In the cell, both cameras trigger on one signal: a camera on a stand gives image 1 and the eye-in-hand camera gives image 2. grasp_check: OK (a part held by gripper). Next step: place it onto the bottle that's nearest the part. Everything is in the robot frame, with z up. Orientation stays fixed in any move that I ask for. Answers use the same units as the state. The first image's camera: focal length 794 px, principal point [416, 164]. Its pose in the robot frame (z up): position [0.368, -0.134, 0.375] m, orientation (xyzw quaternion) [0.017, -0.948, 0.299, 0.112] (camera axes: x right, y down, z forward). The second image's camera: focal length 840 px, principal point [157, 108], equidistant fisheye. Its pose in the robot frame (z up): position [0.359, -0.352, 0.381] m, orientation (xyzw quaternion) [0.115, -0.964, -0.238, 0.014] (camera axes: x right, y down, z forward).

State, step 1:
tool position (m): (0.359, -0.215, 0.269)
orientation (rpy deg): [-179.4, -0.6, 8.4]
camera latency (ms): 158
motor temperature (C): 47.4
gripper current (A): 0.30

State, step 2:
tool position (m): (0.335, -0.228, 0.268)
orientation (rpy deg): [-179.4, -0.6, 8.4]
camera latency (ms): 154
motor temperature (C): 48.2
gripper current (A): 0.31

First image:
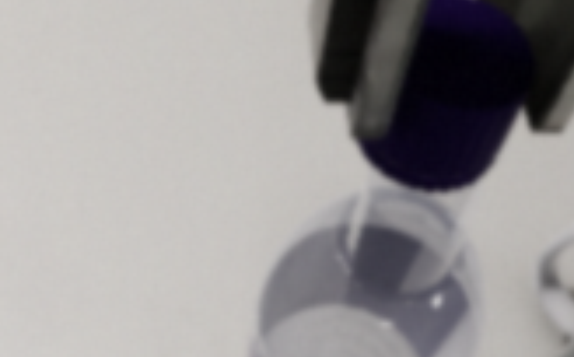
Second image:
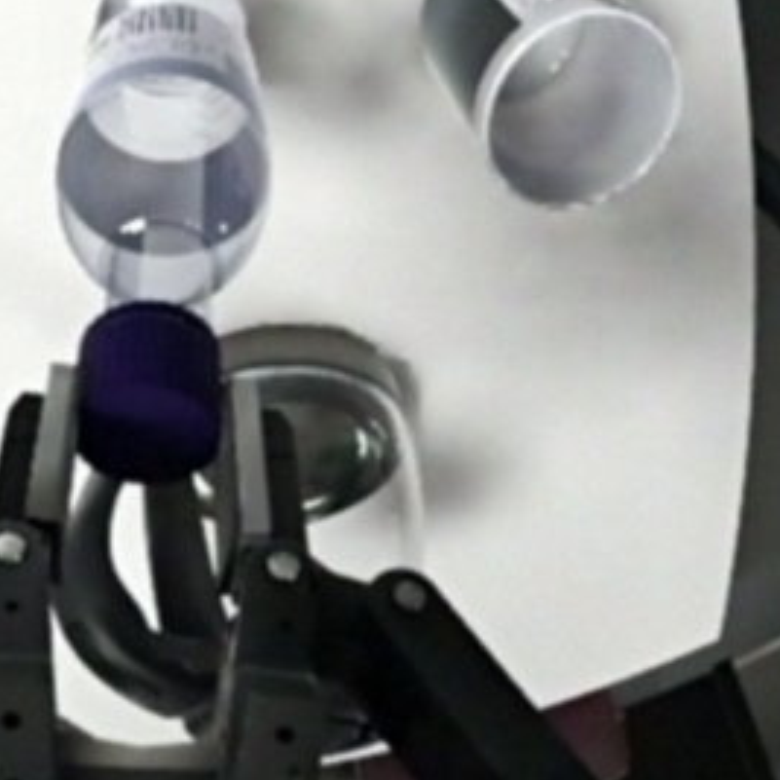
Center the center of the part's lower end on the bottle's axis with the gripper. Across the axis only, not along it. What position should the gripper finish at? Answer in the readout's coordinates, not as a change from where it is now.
(0.332, -0.223, 0.268)
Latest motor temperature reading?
48.2 C
